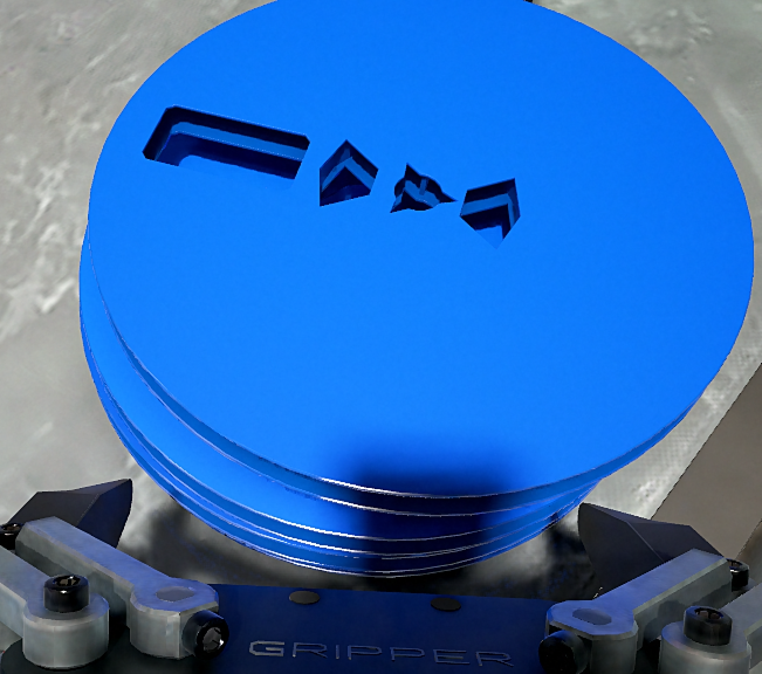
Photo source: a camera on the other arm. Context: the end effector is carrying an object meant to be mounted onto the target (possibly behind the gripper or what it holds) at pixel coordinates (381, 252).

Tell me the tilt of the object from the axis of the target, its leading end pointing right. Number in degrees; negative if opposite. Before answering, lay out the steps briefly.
Leading end at (414, 219)
10 mm back along its center line: (417, 195)
If it were straight, that would be at (418, 196)
The difference has a component of 0.3 px left
At about 3.68 px/mm, that's 0.3 / 3.68 = 0.1 mm
Its top leans asin(0.1 / 10) = 1° that way, so its leading end points right
=> 1

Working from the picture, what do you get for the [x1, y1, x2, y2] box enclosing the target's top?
[77, 47, 685, 539]

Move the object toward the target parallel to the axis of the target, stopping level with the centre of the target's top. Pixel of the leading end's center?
(408, 256)

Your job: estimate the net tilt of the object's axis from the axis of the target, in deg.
1
